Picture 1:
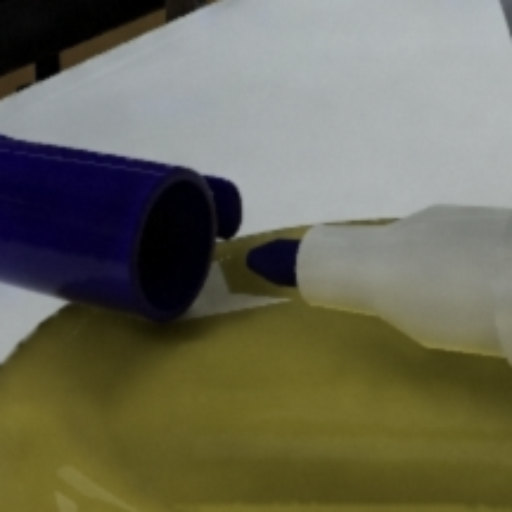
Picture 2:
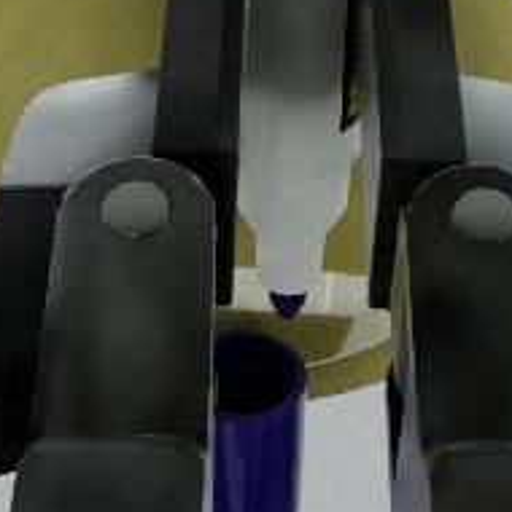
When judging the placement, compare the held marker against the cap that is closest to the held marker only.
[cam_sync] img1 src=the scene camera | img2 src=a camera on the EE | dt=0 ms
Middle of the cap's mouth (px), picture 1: (175, 245)
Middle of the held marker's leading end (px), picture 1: (247, 258)
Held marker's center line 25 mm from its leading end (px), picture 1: (494, 280)
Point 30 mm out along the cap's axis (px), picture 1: (452, 304)
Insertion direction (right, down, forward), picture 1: [-0.81, -0.11, 0.57]
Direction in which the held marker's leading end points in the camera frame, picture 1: [-0.79, 0.00, 0.61]
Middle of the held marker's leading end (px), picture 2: (287, 316)
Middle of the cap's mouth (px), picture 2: (242, 374)
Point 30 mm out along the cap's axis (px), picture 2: (243, 174)
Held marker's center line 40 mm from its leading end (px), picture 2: (297, 51)
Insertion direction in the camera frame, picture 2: [-0.03, 0.89, 0.45]
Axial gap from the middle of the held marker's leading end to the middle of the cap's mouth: 1.2 cm
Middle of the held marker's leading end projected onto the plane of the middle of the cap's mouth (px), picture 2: (285, 391)
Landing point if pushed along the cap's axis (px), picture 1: (144, 237)

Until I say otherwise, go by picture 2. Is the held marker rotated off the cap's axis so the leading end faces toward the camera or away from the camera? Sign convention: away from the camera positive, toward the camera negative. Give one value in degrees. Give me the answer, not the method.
7

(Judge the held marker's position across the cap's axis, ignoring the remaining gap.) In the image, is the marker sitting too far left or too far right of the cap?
Right

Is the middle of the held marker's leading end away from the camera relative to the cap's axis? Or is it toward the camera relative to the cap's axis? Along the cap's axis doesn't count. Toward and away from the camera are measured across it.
Toward

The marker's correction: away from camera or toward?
Away from the camera.

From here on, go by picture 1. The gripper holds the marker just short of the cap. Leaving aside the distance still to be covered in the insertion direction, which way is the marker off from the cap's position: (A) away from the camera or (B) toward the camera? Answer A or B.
B

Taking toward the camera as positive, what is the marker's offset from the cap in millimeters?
6 mm
